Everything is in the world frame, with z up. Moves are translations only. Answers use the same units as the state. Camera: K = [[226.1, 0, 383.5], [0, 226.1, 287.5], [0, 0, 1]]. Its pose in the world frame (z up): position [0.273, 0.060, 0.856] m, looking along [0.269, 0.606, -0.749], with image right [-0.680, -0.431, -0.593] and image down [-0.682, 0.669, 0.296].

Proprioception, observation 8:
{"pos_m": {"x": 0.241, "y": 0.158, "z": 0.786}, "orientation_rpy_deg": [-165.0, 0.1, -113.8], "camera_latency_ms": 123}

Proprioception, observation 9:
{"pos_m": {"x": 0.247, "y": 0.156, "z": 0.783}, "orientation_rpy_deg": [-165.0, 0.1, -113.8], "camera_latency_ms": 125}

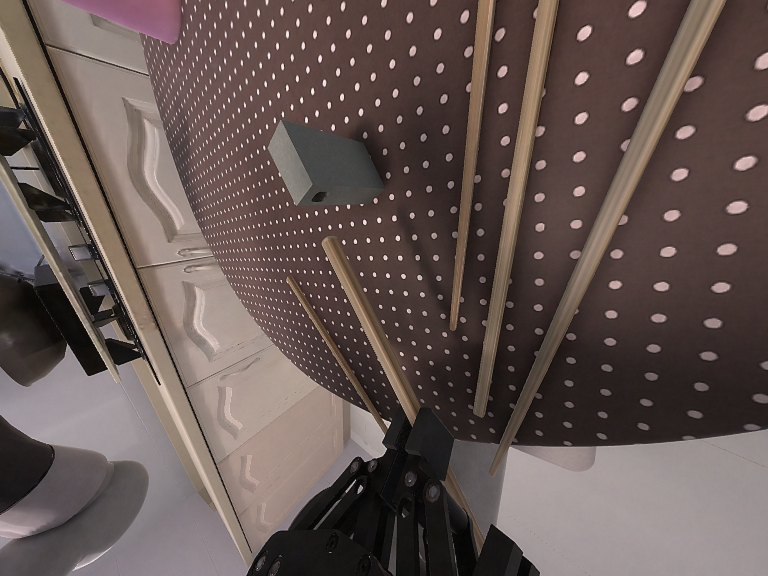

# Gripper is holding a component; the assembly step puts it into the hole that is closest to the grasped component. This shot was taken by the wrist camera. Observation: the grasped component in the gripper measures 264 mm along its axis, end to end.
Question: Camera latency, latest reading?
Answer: 125 ms
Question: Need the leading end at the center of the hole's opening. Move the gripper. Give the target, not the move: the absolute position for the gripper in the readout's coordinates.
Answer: {"x": 0.268, "y": 0.149, "z": 0.774}
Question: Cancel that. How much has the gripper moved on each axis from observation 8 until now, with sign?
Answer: {"x": 0.006, "y": -0.002, "z": -0.003}
